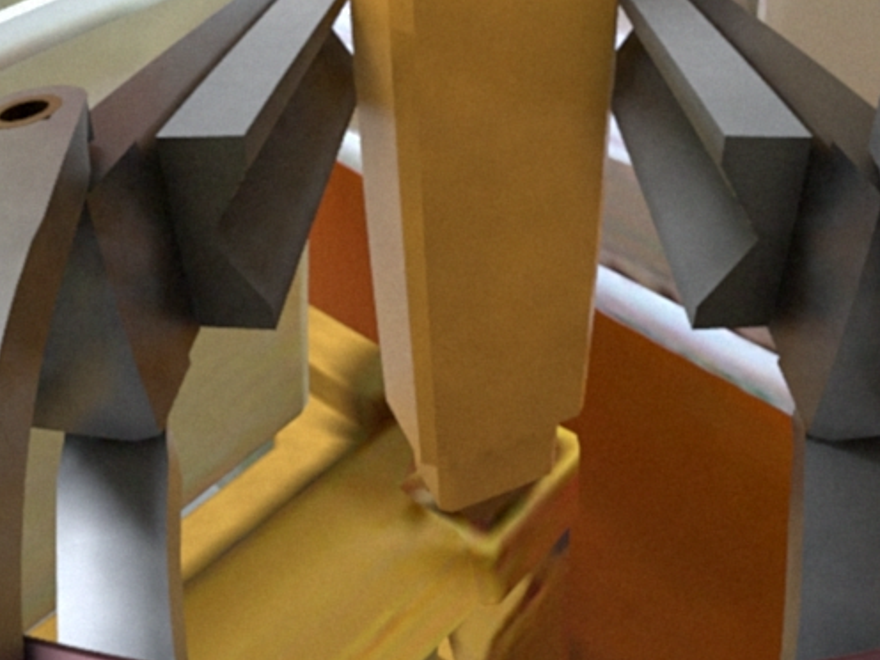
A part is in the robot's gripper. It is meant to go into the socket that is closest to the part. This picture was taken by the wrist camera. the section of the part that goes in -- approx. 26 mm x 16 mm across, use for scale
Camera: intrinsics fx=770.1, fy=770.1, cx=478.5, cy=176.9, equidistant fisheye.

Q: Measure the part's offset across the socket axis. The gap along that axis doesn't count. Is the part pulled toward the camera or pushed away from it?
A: pulled
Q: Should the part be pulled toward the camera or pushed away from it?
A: pushed
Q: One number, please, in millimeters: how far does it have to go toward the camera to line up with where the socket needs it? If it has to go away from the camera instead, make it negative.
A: -5.0 mm
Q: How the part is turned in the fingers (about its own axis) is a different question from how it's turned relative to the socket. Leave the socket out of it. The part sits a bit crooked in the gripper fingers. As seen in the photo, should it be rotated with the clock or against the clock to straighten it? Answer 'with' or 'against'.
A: with
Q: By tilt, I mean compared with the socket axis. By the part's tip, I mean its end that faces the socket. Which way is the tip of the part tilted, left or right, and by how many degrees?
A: Left, 5 degrees
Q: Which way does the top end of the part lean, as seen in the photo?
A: Right
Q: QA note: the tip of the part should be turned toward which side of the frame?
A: Right
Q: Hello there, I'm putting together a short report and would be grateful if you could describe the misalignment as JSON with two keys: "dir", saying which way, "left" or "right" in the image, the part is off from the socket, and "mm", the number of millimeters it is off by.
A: {"dir": "left", "mm": 1.0}
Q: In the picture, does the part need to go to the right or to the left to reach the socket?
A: It needs to go to the right.
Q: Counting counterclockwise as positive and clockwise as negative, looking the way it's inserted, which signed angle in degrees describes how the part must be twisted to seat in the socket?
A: 25°
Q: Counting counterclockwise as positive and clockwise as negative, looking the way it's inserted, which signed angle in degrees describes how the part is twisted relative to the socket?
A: -25°
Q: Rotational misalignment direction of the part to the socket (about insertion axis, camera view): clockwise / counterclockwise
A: clockwise
